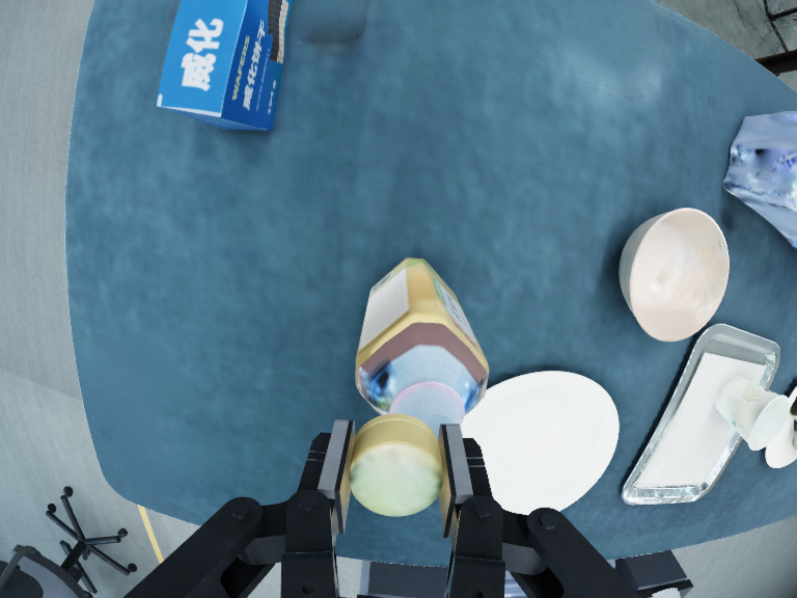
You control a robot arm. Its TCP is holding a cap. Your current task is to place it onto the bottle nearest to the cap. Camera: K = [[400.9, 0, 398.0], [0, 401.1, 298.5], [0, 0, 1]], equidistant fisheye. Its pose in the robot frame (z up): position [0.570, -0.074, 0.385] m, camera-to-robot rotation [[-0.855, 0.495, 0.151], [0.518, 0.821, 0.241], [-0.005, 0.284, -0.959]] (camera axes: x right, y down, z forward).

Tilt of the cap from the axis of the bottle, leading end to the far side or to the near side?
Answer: Far side
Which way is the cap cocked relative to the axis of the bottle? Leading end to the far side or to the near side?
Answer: Far side
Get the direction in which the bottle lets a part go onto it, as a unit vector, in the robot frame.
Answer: [0.00, 0.00, -1.00]
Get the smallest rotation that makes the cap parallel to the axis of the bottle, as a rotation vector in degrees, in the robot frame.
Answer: [-5, 4, 0]
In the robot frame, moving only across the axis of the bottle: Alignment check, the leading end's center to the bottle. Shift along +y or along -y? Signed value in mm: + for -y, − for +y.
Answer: -12
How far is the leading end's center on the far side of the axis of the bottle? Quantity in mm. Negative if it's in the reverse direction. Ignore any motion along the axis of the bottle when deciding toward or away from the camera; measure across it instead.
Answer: -6
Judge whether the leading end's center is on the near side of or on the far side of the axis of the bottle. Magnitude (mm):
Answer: 6 mm to the near side
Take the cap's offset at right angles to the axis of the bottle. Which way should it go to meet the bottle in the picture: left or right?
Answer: Right
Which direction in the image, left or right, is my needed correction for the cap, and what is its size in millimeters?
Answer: Right, 14 mm
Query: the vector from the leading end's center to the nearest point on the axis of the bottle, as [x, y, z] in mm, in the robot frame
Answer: [-9.2, 11.8, 0.0]
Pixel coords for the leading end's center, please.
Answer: x=395, y=450
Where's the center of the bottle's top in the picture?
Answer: x=430, y=441
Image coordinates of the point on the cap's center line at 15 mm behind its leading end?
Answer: x=395, y=473
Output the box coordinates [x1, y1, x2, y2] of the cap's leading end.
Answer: [353, 413, 438, 484]
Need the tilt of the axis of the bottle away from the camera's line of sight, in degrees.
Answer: 37
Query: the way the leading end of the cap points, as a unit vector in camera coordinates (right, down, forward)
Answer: [0.00, -0.17, 0.99]
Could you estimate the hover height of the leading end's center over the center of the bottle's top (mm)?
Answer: 13
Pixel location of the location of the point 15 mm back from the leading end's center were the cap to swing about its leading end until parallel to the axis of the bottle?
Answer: x=395, y=476
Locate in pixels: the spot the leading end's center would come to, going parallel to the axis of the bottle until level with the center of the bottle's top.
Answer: x=396, y=430
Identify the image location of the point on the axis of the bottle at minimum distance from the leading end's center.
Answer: x=432, y=461
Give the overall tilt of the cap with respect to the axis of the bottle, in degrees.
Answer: 7
